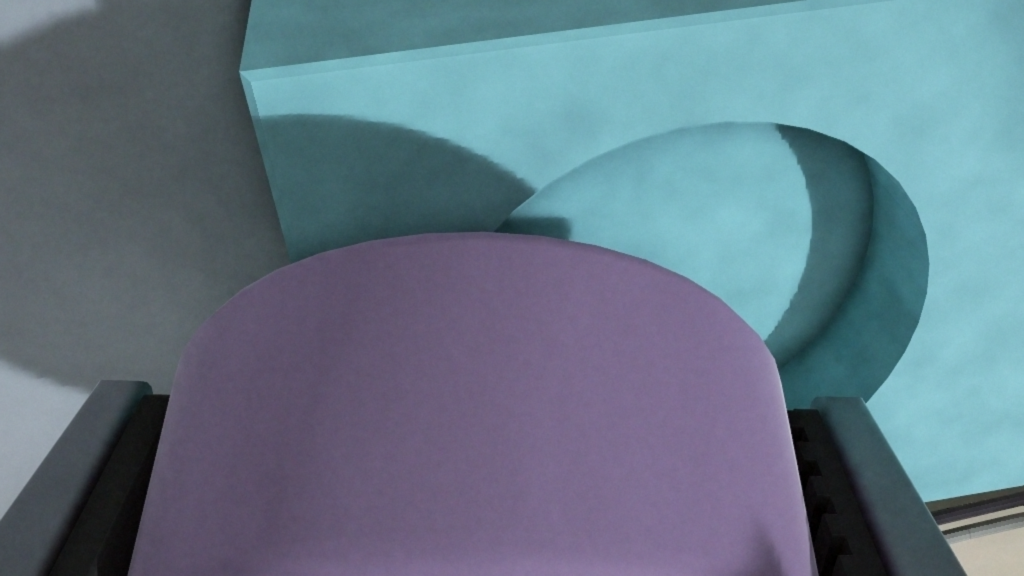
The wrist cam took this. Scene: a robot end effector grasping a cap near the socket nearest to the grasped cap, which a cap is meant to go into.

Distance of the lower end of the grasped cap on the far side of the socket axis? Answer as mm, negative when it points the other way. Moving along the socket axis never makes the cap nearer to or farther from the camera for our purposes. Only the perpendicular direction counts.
-12.8
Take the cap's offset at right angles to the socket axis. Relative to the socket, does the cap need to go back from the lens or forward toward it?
Back from the lens, 12.8 mm.
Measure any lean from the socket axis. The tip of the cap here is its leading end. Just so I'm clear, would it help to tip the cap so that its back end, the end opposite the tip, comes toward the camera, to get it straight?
Yes
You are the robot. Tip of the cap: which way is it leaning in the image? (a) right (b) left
a
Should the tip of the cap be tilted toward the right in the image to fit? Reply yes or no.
no
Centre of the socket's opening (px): (686, 344)
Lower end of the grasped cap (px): (480, 406)
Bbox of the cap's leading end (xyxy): [181, 224, 775, 514]
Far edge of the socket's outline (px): (717, 491)
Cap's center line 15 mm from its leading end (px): (478, 559)
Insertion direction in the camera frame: [-0.15, -0.62, 0.77]
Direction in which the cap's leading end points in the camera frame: [0.00, -0.82, 0.58]
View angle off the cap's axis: 62°
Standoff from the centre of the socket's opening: 12.2 mm
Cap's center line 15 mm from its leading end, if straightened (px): (503, 533)
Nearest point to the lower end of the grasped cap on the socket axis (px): (720, 422)
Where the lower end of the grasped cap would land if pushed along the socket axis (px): (466, 324)
